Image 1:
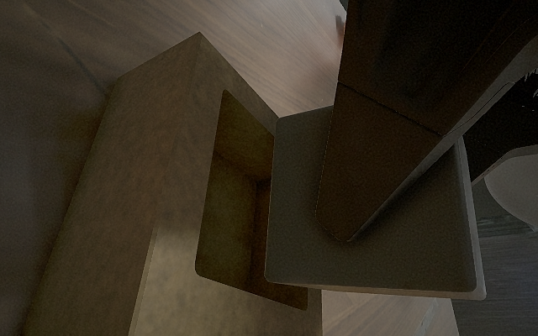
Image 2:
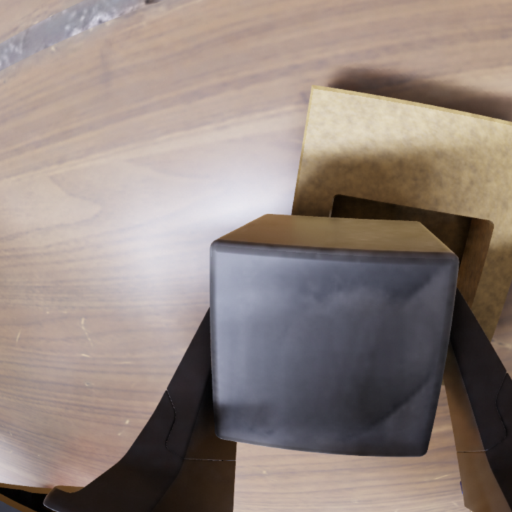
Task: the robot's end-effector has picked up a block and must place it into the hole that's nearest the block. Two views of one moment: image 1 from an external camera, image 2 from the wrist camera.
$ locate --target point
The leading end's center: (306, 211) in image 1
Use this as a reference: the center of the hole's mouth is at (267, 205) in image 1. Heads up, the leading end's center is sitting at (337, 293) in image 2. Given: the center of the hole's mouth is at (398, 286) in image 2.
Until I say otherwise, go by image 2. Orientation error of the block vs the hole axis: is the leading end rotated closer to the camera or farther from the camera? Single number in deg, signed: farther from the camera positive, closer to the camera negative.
6
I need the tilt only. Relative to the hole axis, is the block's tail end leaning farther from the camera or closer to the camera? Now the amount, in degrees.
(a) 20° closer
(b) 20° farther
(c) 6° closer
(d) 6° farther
c
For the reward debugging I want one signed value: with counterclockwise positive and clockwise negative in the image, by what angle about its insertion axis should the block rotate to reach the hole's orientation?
-8°
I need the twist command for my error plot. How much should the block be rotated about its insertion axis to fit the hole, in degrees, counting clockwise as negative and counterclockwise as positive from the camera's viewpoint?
-8°
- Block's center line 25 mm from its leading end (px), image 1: (373, 207)
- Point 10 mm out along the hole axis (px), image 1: (294, 199)
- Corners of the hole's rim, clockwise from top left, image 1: (223, 86), (307, 169), (307, 311), (193, 274)
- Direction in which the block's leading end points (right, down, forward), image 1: [-0.84, 0.13, 0.52]
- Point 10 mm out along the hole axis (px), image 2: (401, 298)
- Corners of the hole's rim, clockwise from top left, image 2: (332, 193), (495, 221), (452, 362), (305, 340)
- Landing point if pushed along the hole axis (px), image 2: (338, 289)
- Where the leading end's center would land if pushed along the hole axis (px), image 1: (297, 213)
